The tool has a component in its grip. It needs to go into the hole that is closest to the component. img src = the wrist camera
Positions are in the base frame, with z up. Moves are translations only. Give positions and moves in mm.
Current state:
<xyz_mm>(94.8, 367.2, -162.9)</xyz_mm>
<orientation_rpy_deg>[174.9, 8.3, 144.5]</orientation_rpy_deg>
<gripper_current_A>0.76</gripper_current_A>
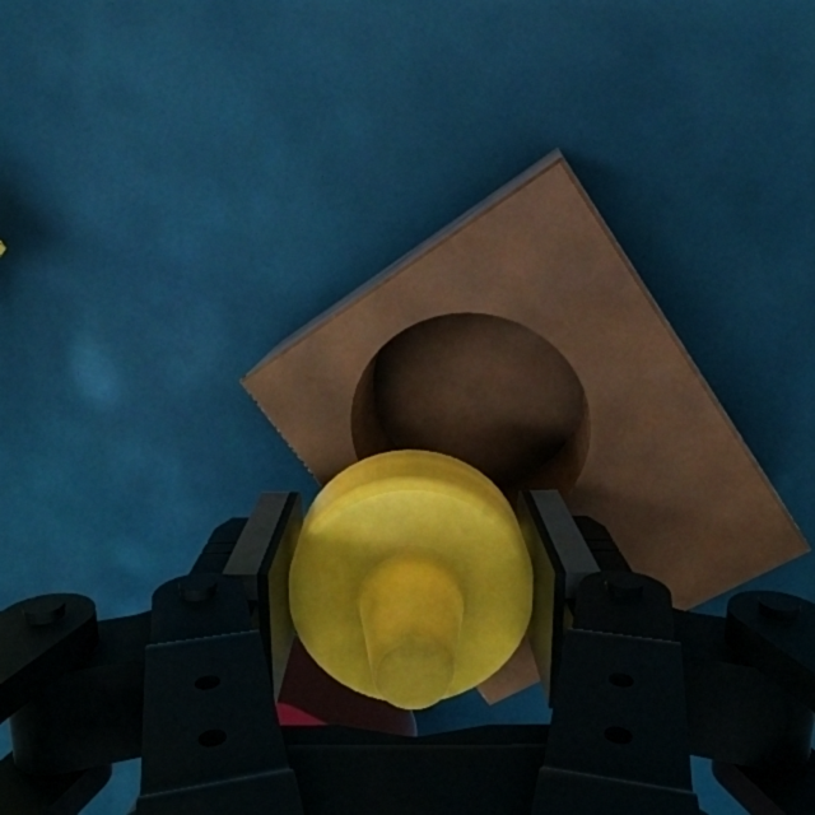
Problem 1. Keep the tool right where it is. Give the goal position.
(94.8, 367.2, -162.9)
